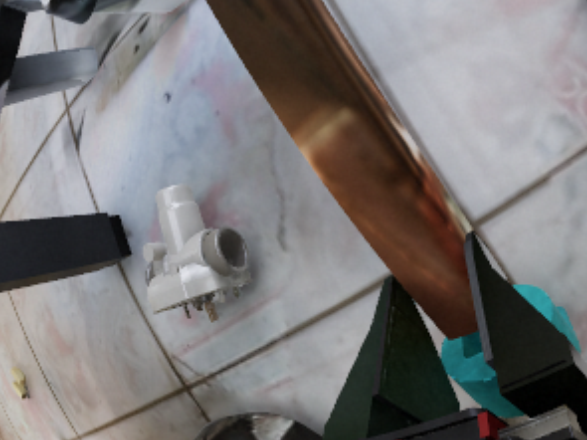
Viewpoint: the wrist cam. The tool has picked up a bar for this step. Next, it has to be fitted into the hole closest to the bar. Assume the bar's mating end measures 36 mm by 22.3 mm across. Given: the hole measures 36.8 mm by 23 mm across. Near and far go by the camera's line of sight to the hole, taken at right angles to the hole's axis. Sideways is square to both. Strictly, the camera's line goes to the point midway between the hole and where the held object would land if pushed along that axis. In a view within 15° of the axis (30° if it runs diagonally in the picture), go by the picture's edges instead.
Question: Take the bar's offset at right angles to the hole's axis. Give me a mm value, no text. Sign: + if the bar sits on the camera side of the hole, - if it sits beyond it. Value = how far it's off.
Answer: 7.2
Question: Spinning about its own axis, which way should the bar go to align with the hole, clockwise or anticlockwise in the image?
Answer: It should go anticlockwise.
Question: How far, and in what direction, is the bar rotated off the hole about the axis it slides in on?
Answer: 12.3 degrees clockwise
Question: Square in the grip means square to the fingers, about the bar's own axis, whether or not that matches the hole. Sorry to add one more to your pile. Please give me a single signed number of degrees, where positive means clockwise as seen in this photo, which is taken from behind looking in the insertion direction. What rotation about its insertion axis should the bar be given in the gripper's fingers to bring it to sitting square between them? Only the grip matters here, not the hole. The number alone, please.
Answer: -7.0
